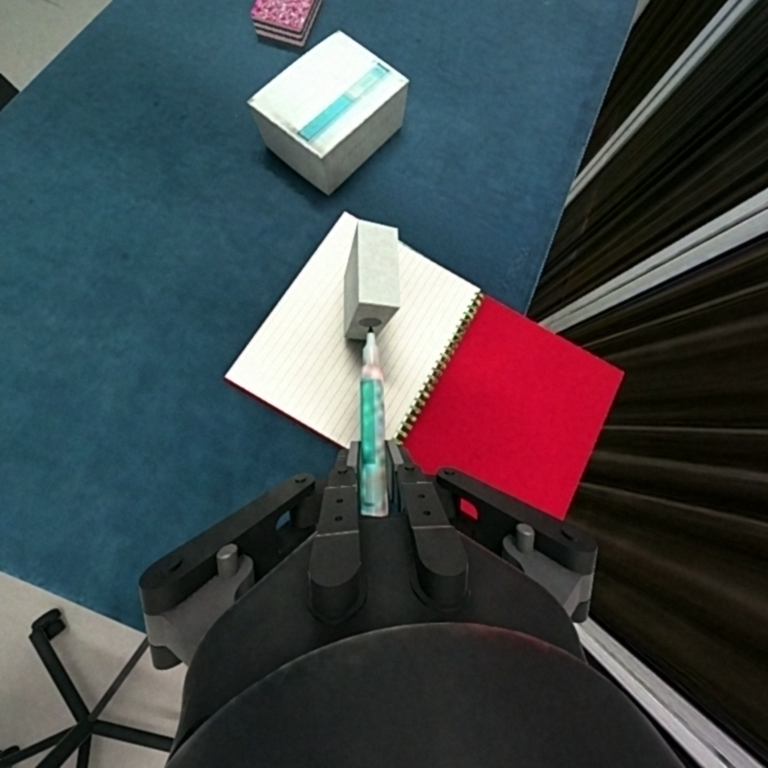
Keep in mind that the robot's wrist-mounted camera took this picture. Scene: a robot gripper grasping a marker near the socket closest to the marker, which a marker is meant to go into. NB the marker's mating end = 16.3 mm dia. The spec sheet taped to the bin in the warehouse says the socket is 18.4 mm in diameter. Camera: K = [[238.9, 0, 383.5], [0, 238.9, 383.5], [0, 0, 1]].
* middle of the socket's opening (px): (370, 322)
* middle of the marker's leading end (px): (370, 326)
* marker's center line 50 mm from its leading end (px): (372, 392)
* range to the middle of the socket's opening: 19.5 cm
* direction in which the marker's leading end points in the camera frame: [-0.03, -0.98, 0.21]
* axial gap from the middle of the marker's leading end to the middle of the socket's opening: 6.9 mm
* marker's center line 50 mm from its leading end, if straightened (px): (372, 392)
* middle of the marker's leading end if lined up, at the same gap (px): (370, 330)
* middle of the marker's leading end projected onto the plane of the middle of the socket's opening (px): (370, 318)
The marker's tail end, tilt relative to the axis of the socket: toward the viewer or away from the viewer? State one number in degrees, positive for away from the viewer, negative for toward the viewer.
-3
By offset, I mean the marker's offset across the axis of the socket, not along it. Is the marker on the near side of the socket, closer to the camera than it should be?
Yes
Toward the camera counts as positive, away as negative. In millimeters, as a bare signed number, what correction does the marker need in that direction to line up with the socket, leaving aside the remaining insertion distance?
-8.1
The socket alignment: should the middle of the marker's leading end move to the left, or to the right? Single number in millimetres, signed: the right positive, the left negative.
-0.3
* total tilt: 3°
